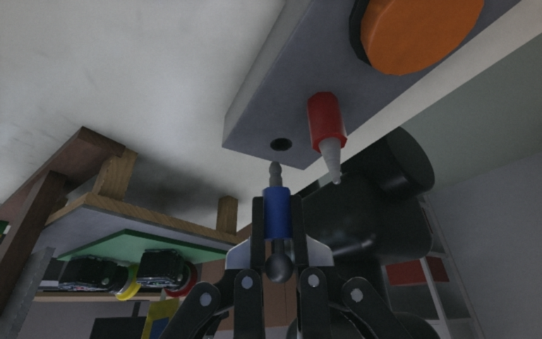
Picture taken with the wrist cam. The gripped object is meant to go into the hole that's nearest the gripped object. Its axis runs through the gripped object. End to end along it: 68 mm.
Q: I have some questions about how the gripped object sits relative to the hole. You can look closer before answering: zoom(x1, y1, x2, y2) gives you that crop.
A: zoom(210, 120, 310, 220)
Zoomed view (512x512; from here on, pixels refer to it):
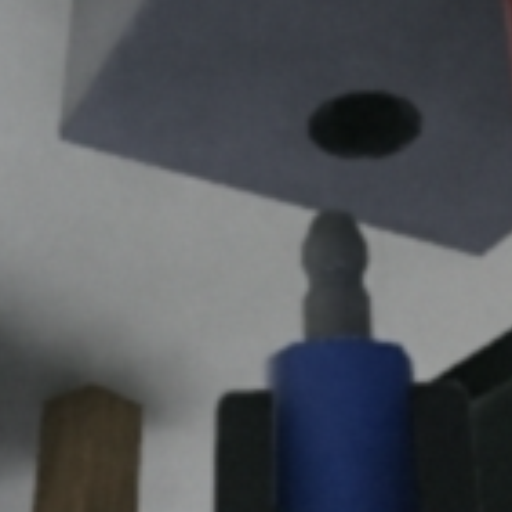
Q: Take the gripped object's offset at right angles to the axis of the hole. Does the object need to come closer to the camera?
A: No.
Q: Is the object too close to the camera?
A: Yes.
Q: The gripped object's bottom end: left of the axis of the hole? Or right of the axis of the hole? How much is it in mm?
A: Left, 4.6 mm
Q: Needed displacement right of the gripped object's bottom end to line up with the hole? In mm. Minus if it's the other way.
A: 4.6
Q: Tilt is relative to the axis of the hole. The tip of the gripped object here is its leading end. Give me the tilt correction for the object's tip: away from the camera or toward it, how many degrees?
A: Away from the camera, 8°
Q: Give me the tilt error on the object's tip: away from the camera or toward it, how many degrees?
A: Toward the camera, 8°
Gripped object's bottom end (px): [333, 217]
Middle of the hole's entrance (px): [365, 126]
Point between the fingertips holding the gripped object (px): [341, 417]
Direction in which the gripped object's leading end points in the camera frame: [-0.03, -0.92, 0.39]
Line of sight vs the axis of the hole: 53°
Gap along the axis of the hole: 18.0 mm
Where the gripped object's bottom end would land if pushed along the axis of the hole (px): [328, 99]
